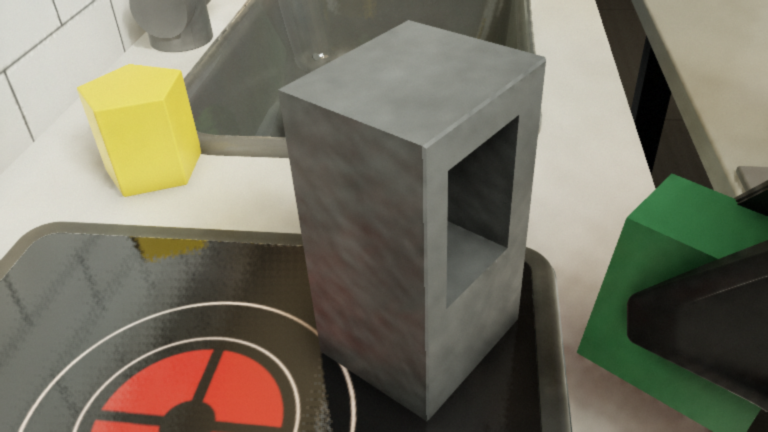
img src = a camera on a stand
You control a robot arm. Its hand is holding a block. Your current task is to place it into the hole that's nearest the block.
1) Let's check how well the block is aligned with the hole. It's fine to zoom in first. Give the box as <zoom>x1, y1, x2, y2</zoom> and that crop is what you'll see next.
<zoom>338, 0, 768, 430</zoom>
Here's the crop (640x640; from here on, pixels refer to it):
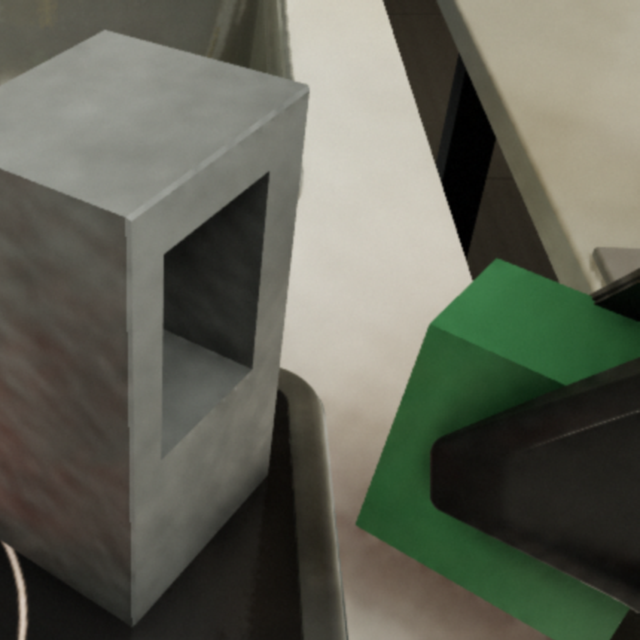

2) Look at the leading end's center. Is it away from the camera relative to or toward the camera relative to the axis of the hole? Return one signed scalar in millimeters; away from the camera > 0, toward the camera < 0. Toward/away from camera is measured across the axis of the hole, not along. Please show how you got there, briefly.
Leading end at (424, 393), hole at (213, 319)
Gap along the axis ≈ 29.4 mm
Pushed straight in, it lands at (260, 323)
Its miss has a component of 44.2 px away from the camera
Scale that way ≈ 2.41 px/mm
Offset = 44.2 / 2.41 = 18.3 mm
Answer: 18.3

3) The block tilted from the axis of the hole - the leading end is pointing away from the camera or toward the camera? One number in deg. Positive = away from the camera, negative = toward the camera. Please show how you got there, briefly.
Leading end at (424, 393)
10 mm back along its center line: (487, 423)
If it were straight, that would be at (488, 420)
The difference has a component of 0.5 px away from the camera
At about 1.09 px/mm, that's 0.5 / 1.09 = 0.5 mm
Its rear end leans asin(0.5 / 10) = 3° that way, so its leading end points toward the camera
Answer: -3

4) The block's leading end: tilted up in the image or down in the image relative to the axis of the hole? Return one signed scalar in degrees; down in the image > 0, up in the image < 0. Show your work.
Leading end at (424, 393)
10 mm back along its center line: (487, 423)
If it were straight, that would be at (488, 420)
The difference has a component of 3.8 px down in the image
At about 6.67 px/mm, that's 3.8 / 6.67 = 0.6 mm
Its rear end leans asin(0.6 / 10) = 3° that way, so its leading end points up in the image
Answer: -3

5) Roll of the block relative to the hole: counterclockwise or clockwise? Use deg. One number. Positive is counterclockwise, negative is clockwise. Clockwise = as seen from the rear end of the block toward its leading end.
-8

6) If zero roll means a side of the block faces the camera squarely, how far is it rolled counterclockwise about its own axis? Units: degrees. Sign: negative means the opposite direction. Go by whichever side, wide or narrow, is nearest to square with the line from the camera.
34

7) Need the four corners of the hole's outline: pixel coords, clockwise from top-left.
(163, 254), (269, 170), (252, 369), (161, 460)

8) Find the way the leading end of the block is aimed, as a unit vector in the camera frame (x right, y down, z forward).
[-0.77, -0.42, 0.48]
